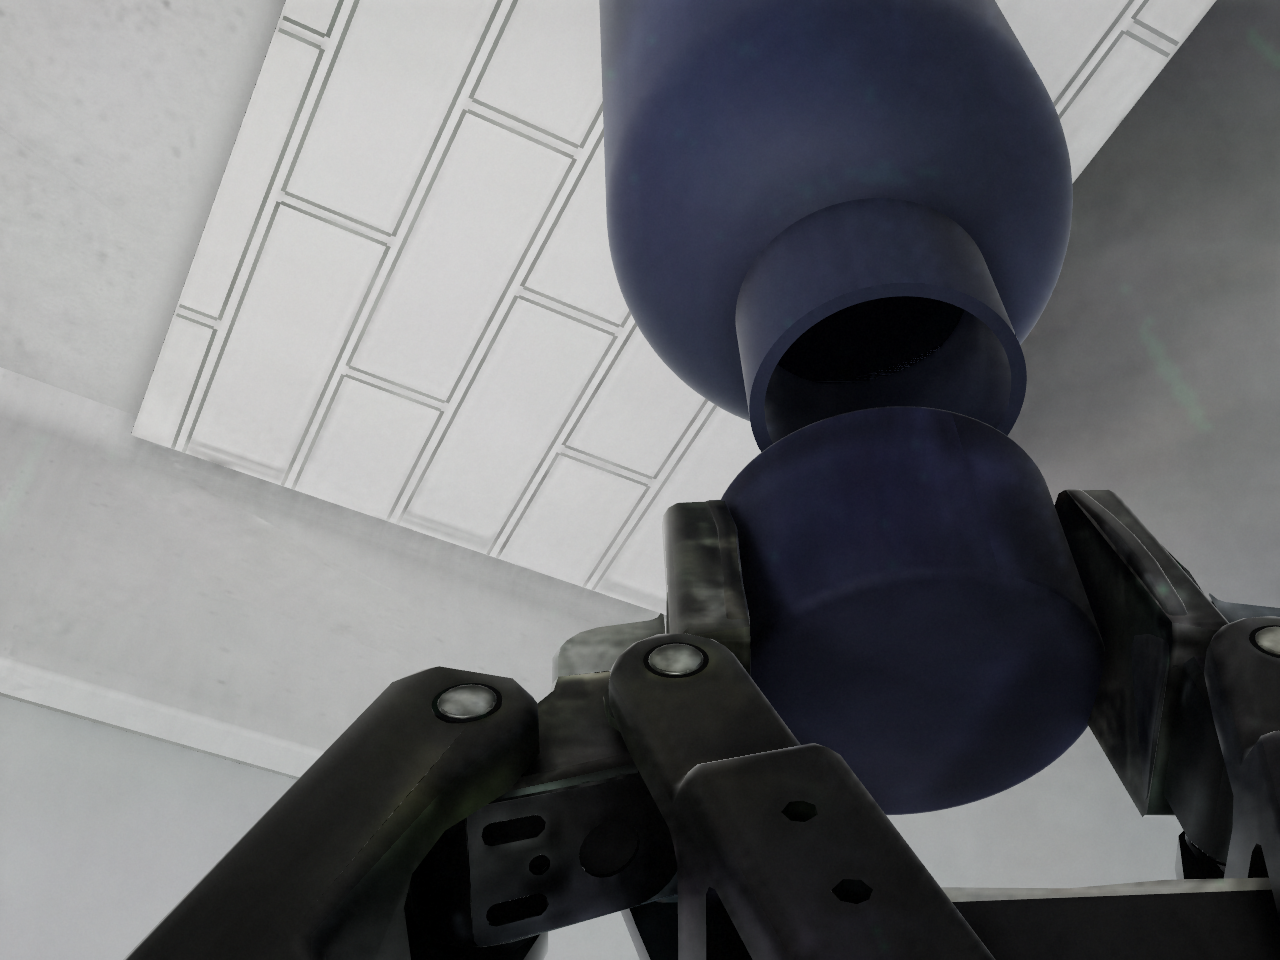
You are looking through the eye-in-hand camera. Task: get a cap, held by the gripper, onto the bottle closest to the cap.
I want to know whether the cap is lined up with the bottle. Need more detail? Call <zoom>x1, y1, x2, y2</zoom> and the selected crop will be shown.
<zoom>550, 220, 1280, 950</zoom>
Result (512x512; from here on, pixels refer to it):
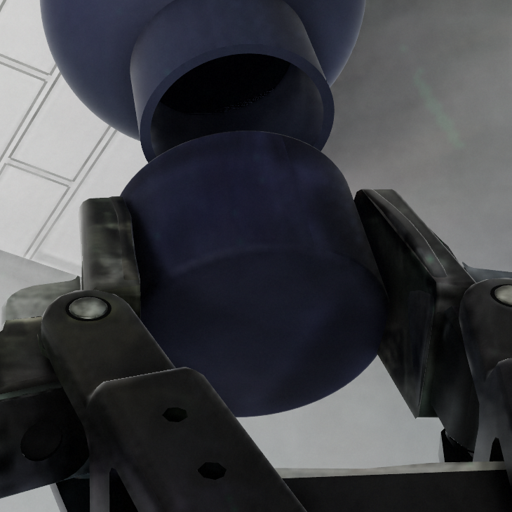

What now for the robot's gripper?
Move the cap 5.5 mm right and 5.1 mm toward the camera. Then slide it straight on.
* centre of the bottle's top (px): [236, 126]
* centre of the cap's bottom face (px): [229, 220]
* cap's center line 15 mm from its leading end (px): [243, 283]
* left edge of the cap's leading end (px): [114, 247]
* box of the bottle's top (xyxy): [140, 44, 333, 199]
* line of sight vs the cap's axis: 45.2 deg

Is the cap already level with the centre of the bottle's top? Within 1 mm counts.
no
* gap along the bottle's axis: 18.9 mm
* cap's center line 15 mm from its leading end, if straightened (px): [244, 282]
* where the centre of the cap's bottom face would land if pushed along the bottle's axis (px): [213, 153]
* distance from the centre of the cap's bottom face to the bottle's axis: 7.5 mm
